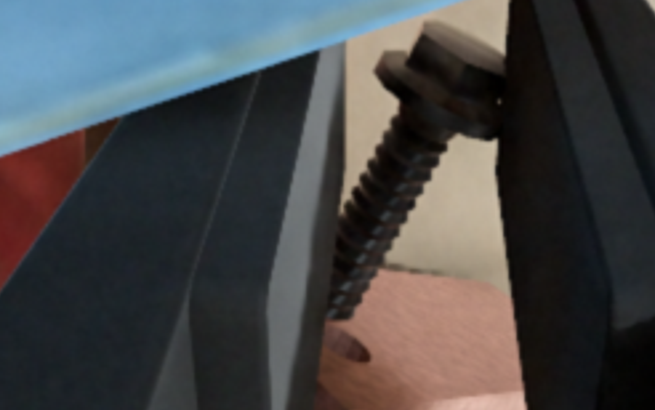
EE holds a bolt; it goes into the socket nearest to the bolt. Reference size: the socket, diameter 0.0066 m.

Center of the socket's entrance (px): [340, 342]
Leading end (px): [323, 305]
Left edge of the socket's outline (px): [310, 324]
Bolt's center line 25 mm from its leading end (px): [452, 73]
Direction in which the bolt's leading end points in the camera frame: [-0.46, 0.86, 0.19]
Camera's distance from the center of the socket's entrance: 9.0 cm
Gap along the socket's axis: 2.7 mm
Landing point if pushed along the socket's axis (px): [309, 332]
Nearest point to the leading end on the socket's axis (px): [354, 316]

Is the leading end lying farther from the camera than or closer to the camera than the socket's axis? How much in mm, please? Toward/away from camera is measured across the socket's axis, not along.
Closer, 1.9 mm

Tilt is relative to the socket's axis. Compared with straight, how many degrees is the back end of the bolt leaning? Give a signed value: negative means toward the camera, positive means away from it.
-13°

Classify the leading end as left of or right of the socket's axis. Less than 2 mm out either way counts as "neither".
Left

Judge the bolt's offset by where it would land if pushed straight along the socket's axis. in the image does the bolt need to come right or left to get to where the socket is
right

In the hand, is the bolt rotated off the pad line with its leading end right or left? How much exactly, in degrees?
Left, 26°
